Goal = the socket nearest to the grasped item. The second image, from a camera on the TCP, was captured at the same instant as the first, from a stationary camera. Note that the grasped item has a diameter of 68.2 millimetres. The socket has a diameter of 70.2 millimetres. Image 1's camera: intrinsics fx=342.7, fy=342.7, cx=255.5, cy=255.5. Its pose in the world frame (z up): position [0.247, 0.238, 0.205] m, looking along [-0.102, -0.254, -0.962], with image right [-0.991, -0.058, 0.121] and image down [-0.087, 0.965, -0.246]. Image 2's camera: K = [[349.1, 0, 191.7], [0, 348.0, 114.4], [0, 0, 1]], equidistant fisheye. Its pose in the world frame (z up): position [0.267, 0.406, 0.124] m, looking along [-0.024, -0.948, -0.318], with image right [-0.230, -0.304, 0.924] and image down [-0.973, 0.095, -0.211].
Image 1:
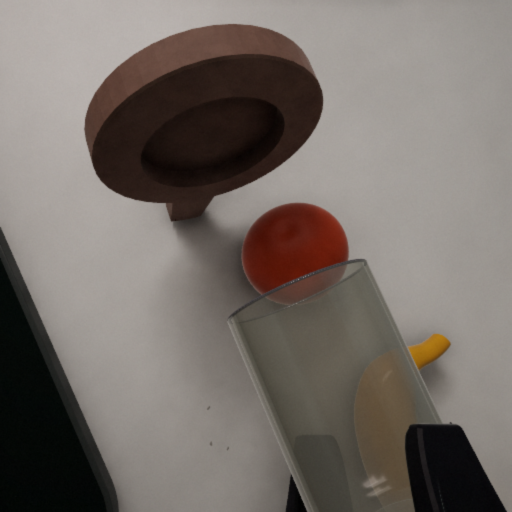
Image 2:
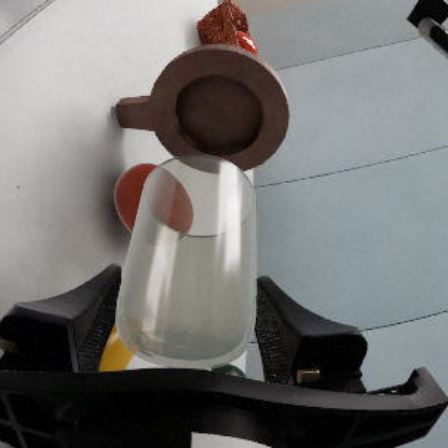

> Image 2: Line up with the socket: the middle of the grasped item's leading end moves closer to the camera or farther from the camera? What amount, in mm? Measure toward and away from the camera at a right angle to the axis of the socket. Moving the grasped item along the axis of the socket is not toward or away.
closer, 15.1 mm

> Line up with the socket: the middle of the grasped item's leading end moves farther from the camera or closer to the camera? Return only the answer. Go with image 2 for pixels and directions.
closer

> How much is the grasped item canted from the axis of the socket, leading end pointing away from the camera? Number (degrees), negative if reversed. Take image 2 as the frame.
2

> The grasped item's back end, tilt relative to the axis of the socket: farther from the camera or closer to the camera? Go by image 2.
closer

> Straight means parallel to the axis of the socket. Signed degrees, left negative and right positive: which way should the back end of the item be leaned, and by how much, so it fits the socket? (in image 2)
-6°

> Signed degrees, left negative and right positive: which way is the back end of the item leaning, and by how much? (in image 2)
+6°

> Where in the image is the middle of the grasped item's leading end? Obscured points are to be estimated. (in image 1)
x=296, y=292

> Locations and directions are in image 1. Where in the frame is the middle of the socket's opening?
x=215, y=149

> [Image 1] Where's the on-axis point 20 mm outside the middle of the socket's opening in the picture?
x=228, y=186

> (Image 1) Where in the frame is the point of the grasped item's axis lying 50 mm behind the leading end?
x=345, y=401

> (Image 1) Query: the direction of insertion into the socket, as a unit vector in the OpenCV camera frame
[-0.33, -0.92, 0.19]

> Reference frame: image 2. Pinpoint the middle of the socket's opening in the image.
x=217, y=117

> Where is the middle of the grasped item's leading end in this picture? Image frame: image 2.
x=198, y=199

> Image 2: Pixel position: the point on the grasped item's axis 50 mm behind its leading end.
x=191, y=264

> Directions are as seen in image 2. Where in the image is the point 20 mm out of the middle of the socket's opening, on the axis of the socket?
x=213, y=131

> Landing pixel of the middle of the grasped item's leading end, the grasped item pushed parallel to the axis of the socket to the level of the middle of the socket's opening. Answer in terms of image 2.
x=215, y=134

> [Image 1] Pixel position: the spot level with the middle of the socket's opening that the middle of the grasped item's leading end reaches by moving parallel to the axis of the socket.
x=242, y=149

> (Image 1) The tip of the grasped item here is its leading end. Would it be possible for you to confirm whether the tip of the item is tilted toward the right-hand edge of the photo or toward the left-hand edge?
It is tilted toward the left-hand edge.

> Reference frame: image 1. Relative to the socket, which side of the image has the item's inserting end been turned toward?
Left
